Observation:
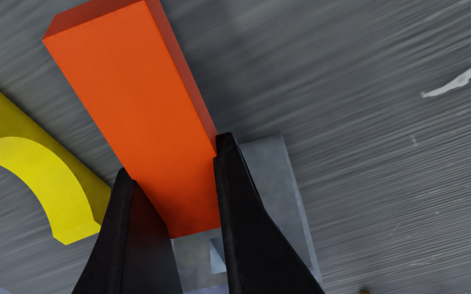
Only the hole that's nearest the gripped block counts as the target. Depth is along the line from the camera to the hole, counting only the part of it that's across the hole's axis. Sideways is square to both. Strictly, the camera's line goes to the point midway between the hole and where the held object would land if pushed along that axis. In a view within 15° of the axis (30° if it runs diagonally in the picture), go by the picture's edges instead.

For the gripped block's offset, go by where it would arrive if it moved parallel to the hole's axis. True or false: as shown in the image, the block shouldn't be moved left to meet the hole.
True

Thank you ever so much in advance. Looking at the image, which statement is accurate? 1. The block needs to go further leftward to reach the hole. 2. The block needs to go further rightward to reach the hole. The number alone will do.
2

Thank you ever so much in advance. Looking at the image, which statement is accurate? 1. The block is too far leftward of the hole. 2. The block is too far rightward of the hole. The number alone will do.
1

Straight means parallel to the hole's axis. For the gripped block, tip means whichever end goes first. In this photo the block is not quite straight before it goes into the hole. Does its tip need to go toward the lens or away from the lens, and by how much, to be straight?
Away from the lens, 5.4°

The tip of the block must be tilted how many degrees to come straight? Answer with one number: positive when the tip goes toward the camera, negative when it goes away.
-5.4°

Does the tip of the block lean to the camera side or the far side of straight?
It leans to the camera side, by 5.4°.
